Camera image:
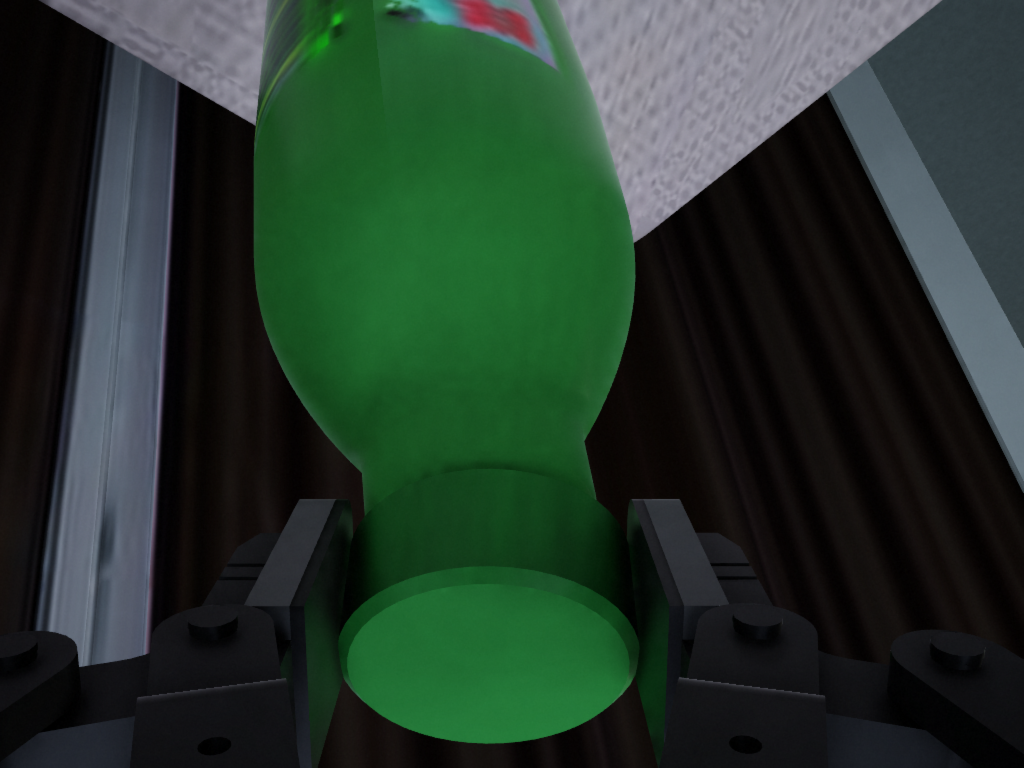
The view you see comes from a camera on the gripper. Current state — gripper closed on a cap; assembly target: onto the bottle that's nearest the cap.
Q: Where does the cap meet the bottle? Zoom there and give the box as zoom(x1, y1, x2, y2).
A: zoom(250, 368, 650, 768)
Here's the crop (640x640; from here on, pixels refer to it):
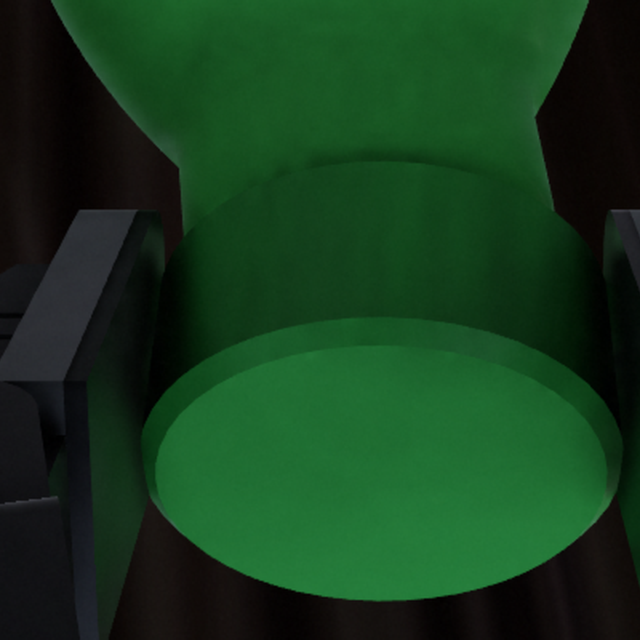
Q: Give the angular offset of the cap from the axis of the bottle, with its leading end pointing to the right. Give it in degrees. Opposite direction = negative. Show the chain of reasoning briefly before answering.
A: Leading end at (383, 314)
10 mm back along its center line: (382, 407)
If it were straight, that would be at (398, 417)
The difference has a component of 14.3 px to the left
At about 11.7 px/mm, that's 14.3 / 11.7 = 1.2 mm
Its tail end leans asin(1.2 / 10) = 7° that way, so its leading end points to the right
Final answer: 7
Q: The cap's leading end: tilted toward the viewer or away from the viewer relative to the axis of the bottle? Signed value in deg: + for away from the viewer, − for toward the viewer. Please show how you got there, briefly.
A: If it were straight, the cap would be seen about 62° from end-on
It's seen about 52° from end-on
Its tail end leans 62 - 52 = 10° toward the viewer, so its leading end points away from the viewer
Final answer: 10
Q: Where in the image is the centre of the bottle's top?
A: (375, 264)
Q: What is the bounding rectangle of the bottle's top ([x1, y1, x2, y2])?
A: [192, 161, 553, 352]
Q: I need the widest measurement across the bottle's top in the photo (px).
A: 364
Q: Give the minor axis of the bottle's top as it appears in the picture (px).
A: 184
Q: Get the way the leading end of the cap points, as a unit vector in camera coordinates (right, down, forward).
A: [0.00, -0.68, 0.74]
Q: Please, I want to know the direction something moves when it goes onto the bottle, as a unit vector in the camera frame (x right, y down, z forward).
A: [-0.14, -0.78, 0.61]
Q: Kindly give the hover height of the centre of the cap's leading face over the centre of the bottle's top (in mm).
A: 5.1
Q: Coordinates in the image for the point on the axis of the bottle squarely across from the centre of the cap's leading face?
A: (381, 313)
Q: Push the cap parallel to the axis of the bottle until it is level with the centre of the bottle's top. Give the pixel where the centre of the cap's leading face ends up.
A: (376, 265)
